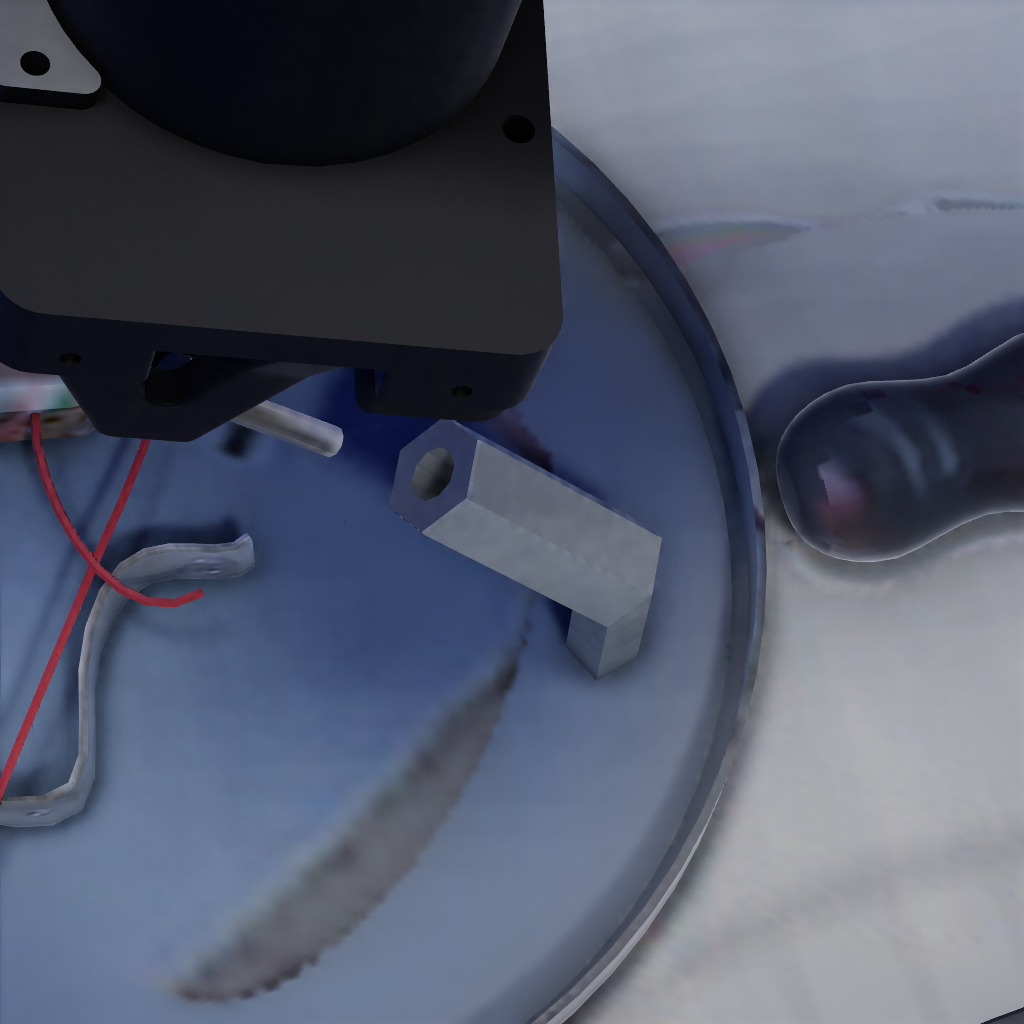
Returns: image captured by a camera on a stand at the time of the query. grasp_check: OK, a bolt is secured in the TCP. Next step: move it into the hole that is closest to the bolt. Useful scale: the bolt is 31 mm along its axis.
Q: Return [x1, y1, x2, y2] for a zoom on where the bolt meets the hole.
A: [180, 300, 540, 660]
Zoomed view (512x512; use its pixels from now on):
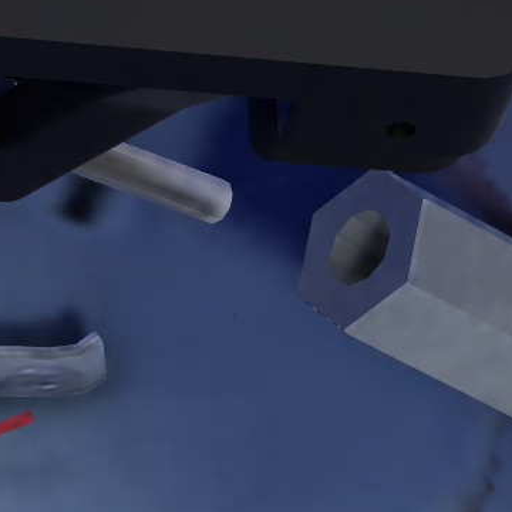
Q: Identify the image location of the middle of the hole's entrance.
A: [359, 247]
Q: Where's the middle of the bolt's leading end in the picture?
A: [217, 201]
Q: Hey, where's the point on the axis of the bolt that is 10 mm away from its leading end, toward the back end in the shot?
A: [144, 174]
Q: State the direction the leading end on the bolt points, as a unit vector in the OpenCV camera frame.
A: [0.71, 0.26, 0.65]
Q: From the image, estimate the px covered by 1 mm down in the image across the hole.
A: 9.7
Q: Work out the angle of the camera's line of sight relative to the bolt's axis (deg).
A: 52.3
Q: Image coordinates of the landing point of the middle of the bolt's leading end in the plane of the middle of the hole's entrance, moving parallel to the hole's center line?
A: [299, 244]
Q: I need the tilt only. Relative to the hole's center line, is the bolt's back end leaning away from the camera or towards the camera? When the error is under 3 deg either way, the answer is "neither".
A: neither
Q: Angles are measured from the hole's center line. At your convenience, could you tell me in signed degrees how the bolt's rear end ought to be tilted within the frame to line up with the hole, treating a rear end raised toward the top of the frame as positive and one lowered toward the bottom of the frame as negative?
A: +5.7°
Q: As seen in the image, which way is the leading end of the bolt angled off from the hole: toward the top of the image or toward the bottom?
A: top
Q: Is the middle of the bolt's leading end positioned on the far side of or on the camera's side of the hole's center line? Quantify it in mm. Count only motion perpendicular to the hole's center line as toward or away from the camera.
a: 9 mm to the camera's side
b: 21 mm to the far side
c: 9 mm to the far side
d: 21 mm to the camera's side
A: c
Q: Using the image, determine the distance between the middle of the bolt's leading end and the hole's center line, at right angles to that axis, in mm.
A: 9
